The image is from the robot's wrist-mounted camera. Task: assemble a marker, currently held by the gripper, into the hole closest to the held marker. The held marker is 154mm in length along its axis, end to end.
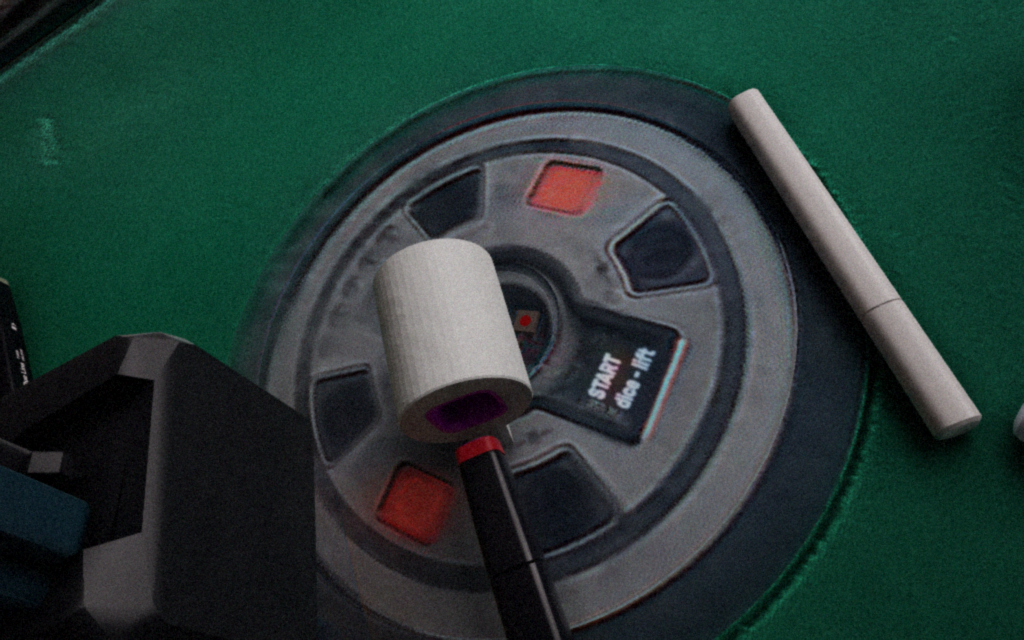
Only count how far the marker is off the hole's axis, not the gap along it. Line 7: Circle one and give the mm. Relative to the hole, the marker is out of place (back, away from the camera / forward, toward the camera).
Back, away from the camera, 8.5 mm
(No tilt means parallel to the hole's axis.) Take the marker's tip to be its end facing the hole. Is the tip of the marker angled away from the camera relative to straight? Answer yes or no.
no
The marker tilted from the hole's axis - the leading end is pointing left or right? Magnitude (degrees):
4 degrees left
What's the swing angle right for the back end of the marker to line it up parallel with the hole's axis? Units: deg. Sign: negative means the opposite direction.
-4
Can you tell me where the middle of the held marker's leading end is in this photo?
[476, 444]
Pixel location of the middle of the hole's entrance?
[467, 412]
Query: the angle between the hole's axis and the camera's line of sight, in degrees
65
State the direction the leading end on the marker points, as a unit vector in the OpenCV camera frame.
[-0.32, -0.83, 0.45]
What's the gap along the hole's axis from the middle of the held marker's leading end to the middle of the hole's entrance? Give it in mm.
6.8 mm
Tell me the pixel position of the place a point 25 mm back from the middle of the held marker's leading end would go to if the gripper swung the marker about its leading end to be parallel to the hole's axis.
[497, 528]
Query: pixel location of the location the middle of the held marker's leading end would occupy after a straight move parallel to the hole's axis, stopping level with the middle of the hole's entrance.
[471, 423]
